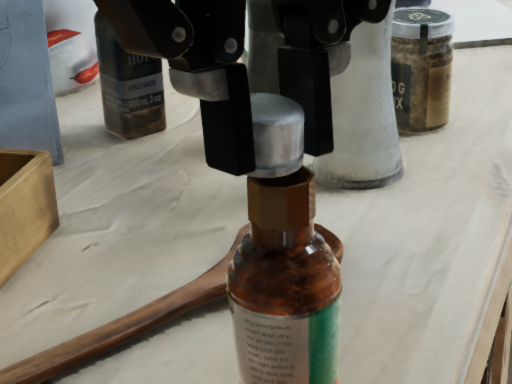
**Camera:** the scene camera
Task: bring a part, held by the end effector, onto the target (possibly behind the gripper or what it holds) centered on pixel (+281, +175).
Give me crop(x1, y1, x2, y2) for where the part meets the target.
crop(170, 70, 360, 260)
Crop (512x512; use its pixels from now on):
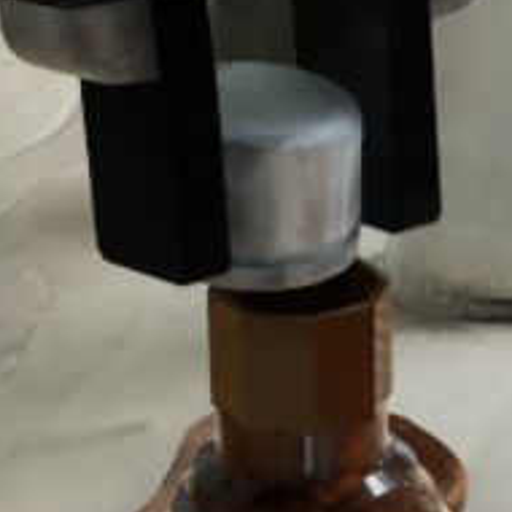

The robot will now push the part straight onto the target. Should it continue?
No. Tilt the part's rear end 5° left and 4° farther from the camera, pivoting on its bottom. Move the part 6.7 mm right and 3.7 mm closer to the camera. Then push it straight on.

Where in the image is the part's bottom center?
(247, 240)

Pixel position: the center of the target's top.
(299, 283)

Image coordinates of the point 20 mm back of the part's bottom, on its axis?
(256, 100)

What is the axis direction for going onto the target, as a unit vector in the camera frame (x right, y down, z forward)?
[0.03, 0.91, 0.41]

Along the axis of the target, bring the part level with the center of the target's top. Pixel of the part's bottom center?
(248, 273)

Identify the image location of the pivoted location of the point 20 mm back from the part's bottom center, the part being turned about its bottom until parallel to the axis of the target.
(242, 96)

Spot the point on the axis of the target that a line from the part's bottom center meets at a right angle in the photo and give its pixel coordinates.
(298, 249)
